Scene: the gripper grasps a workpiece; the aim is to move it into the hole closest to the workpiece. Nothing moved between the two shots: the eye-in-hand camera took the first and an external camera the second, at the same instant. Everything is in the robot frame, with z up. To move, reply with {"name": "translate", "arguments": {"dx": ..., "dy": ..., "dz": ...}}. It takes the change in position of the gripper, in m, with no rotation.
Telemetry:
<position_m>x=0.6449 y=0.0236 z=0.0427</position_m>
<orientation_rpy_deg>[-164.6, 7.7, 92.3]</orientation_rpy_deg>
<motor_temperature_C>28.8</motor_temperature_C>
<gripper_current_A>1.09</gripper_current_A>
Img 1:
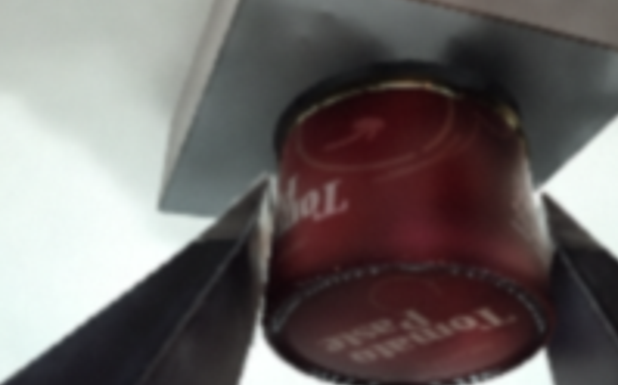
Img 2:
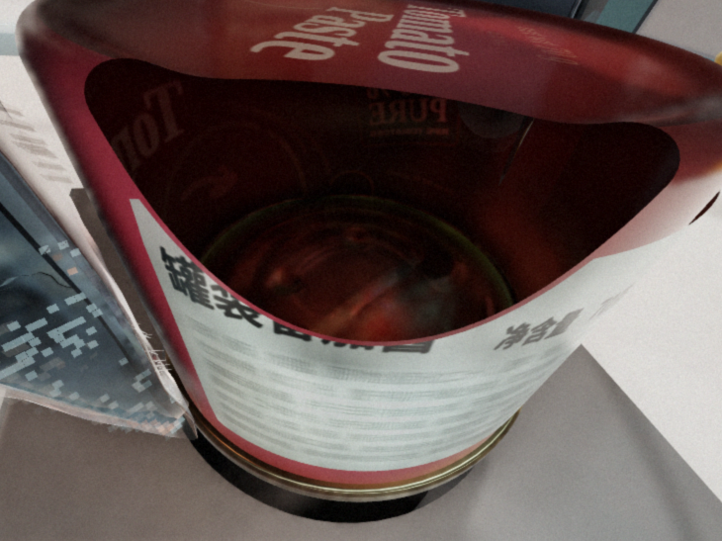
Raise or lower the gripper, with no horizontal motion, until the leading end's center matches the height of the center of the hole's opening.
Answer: {"name": "translate", "arguments": {"dx": 0.0000, "dy": 0.0000, "dz": -0.0046}}

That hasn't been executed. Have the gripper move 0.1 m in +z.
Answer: {"name": "translate", "arguments": {"dx": 0.0000, "dy": 0.0000, "dz": 0.1000}}
